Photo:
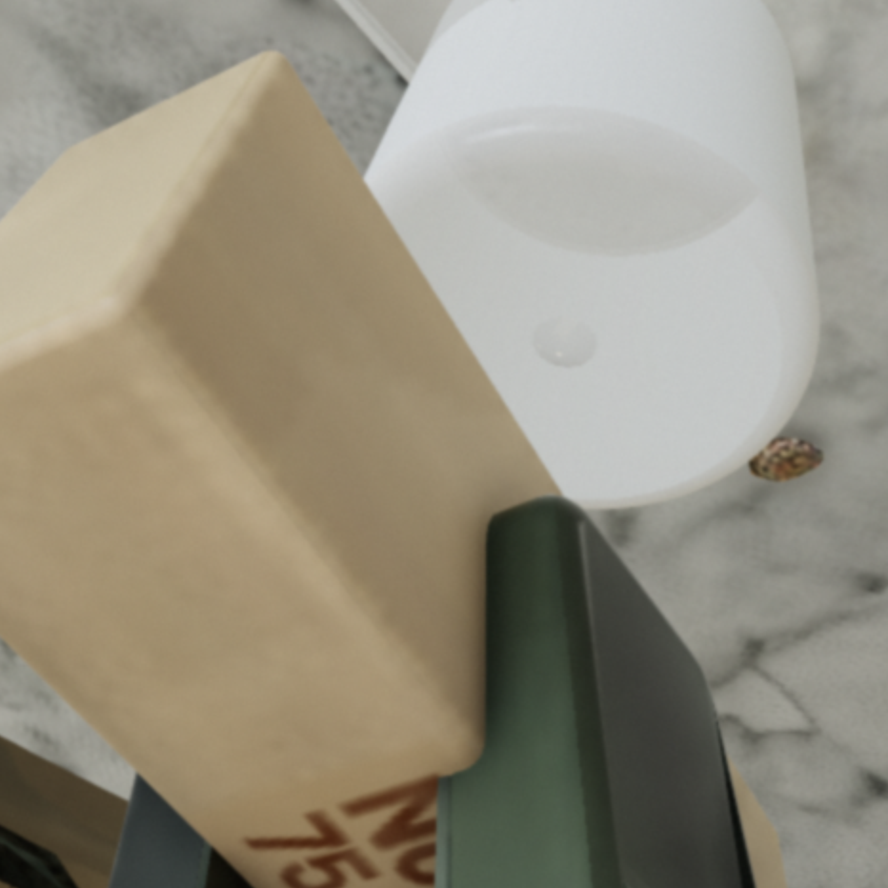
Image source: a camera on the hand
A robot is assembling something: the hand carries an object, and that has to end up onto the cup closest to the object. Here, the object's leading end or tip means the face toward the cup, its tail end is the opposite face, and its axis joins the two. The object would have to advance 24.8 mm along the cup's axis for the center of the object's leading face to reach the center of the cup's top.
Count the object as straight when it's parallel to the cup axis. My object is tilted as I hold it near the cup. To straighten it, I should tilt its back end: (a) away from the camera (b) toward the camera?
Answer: a

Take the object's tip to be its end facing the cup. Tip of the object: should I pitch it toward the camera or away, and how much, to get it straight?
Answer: Toward, 5°

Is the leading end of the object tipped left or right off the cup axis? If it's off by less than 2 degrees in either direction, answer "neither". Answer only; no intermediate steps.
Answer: left

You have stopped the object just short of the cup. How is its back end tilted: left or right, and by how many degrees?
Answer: Right, 6°

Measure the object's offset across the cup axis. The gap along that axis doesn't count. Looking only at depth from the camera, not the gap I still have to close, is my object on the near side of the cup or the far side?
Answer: It's on the near side.

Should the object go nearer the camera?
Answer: No

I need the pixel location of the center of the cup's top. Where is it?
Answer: (561, 348)

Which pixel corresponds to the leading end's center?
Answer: (485, 549)

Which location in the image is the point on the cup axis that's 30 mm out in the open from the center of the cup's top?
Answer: (508, 643)

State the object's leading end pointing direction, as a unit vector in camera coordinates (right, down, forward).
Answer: [0.01, -0.45, 0.89]

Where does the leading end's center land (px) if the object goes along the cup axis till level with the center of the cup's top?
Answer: (535, 323)

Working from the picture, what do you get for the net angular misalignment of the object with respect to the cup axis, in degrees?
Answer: 8 degrees
